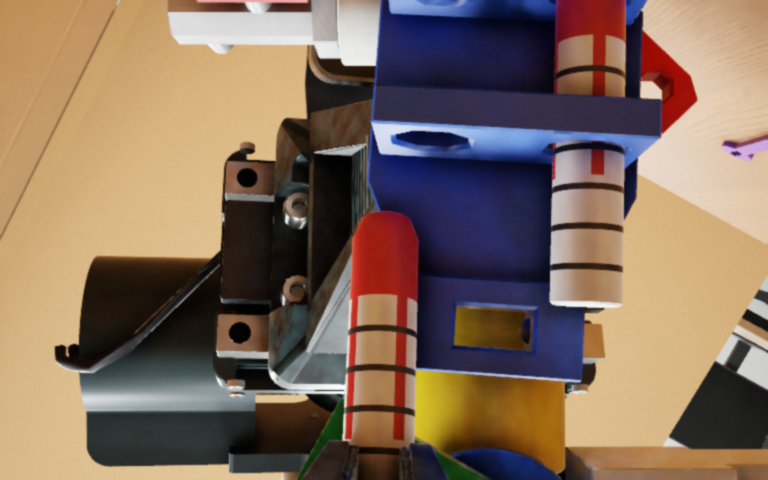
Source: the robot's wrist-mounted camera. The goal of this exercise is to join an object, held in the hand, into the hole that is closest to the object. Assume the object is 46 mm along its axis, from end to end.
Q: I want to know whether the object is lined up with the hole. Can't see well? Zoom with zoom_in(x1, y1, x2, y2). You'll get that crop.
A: zoom_in(220, 80, 620, 480)
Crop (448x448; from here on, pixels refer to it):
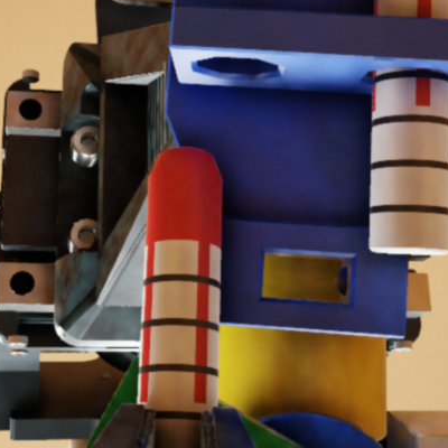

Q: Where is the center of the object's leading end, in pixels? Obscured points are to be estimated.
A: (186, 155)

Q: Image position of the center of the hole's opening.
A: (237, 68)

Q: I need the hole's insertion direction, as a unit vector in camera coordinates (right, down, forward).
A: [0.06, -0.99, 0.11]

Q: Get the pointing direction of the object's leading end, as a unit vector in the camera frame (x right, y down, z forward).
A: [0.03, -0.94, 0.34]

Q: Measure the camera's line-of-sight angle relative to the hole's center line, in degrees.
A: 76°

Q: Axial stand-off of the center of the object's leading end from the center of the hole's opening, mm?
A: 10 mm

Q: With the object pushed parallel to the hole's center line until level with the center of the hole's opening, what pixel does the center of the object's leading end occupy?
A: (190, 77)

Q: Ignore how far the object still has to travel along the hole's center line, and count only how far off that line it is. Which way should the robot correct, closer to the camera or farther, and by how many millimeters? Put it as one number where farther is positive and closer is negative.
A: -6 mm

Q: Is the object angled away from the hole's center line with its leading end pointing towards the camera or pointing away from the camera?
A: Away

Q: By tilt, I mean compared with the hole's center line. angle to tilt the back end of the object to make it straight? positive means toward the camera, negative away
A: -13°

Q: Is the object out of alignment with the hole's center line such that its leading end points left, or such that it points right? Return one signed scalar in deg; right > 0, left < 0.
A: -2

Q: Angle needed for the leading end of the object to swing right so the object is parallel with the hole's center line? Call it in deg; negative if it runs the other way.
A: +2

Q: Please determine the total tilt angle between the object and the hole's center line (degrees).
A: 13°
